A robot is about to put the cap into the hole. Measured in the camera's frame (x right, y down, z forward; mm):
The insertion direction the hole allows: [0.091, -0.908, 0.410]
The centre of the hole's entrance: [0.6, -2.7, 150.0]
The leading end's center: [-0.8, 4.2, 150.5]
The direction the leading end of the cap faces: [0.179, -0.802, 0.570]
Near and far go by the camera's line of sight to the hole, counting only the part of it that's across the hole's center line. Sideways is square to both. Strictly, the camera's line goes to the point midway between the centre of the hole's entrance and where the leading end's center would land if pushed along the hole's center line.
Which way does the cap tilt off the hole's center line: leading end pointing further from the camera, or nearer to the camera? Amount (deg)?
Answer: further, 11°

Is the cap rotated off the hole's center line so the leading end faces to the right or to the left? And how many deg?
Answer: right, 6°

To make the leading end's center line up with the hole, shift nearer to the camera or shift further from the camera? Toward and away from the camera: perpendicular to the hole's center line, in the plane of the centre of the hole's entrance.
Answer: nearer

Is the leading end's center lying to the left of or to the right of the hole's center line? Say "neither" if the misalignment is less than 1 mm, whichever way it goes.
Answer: neither
